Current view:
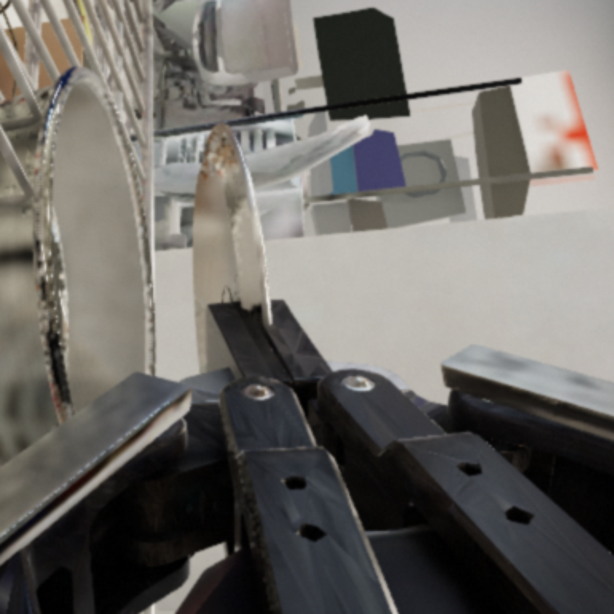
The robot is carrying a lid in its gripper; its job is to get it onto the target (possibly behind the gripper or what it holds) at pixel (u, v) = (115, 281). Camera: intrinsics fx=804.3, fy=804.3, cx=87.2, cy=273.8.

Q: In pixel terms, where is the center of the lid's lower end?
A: [214, 322]
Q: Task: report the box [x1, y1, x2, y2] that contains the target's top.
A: [48, 67, 156, 499]
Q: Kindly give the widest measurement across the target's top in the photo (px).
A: 434 px
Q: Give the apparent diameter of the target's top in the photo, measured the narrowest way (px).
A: 101 px
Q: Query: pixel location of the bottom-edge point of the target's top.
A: [131, 495]
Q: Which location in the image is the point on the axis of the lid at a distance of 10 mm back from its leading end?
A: [254, 320]
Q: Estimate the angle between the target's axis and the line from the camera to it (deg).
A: 77 degrees
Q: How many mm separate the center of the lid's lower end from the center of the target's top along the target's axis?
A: 20 mm
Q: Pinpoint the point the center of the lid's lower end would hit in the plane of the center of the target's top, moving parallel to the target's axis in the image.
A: [135, 328]
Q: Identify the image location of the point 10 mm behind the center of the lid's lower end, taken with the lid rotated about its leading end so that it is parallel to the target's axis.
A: [254, 319]
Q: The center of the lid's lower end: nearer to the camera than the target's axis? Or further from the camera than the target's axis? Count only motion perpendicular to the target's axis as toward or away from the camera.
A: further
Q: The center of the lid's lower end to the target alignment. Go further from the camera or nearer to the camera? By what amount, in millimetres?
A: nearer, 19 mm
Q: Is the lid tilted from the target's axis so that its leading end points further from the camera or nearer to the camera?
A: nearer
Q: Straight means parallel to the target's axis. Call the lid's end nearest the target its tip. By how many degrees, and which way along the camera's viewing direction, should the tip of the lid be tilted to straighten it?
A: 14° away from the camera
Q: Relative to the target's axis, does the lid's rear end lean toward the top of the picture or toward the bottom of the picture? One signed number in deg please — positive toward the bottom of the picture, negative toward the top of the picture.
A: 1
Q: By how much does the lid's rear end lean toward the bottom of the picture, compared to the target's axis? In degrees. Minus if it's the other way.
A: 1
